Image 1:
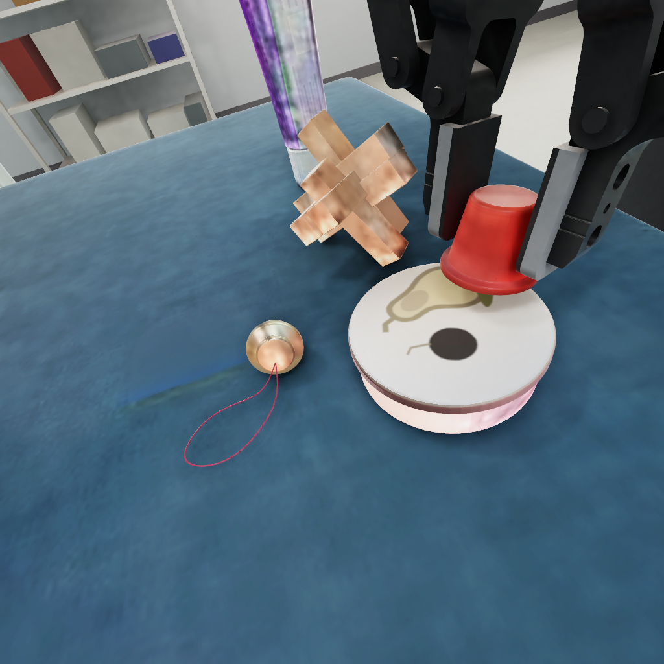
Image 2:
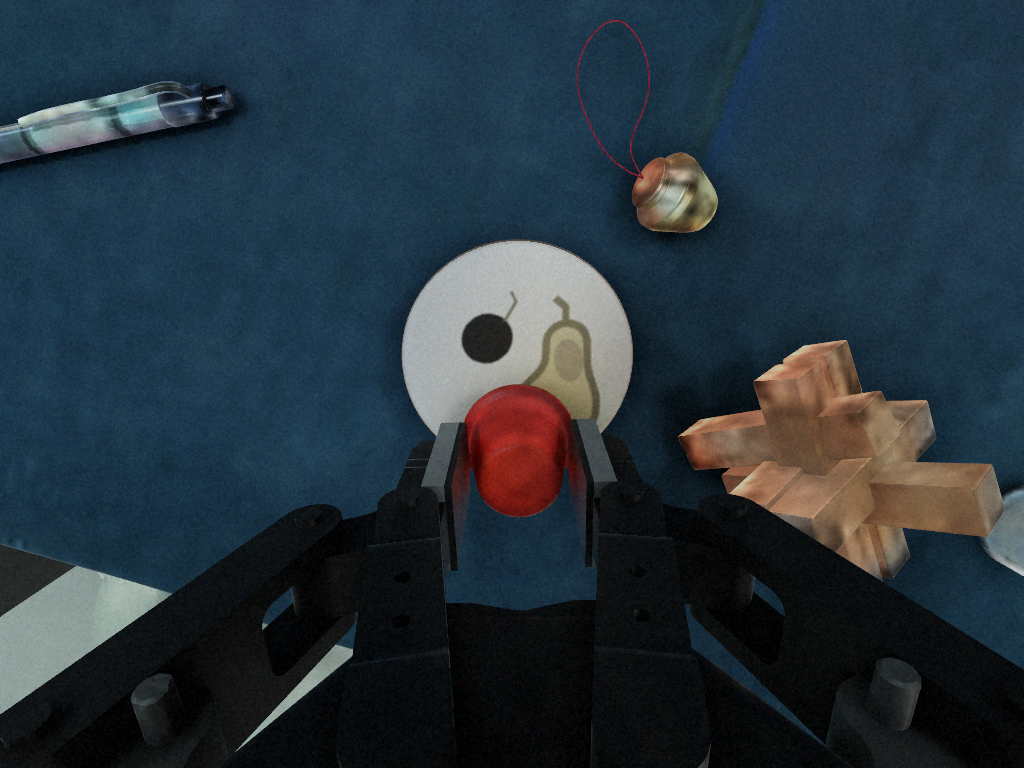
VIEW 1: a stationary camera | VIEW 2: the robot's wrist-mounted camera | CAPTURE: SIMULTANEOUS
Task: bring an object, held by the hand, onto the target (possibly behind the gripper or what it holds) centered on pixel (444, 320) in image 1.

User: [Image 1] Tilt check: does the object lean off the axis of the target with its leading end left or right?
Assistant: left
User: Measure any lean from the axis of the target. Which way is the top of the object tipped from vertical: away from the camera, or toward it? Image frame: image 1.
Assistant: away
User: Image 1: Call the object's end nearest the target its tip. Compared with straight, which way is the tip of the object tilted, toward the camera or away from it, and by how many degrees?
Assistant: Toward the camera, 7°
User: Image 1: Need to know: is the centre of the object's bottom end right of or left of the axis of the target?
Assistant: right
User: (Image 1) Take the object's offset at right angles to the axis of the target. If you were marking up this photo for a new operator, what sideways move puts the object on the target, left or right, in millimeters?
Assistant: Left, 13.4 mm
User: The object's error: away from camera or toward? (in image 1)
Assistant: Away from the camera.
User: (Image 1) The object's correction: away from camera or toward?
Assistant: Toward the camera.
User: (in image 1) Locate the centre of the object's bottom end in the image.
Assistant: [487, 268]
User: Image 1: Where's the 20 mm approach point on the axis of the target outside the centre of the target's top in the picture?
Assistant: [445, 277]
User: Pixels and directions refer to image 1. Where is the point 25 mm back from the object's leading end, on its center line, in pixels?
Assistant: [505, 200]
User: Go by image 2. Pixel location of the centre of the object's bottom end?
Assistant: [518, 437]
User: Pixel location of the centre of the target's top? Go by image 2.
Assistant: [517, 359]
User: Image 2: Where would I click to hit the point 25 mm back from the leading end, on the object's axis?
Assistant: [519, 479]
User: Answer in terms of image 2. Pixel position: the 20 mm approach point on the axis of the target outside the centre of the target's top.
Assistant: [519, 369]
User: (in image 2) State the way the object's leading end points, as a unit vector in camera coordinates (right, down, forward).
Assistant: [0.00, -0.34, 0.94]
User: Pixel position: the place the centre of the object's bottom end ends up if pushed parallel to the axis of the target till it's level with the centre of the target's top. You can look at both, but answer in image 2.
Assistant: [517, 428]
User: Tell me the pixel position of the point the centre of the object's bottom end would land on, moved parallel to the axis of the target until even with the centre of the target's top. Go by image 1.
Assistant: [485, 290]
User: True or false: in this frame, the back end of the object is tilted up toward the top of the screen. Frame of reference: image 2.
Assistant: False
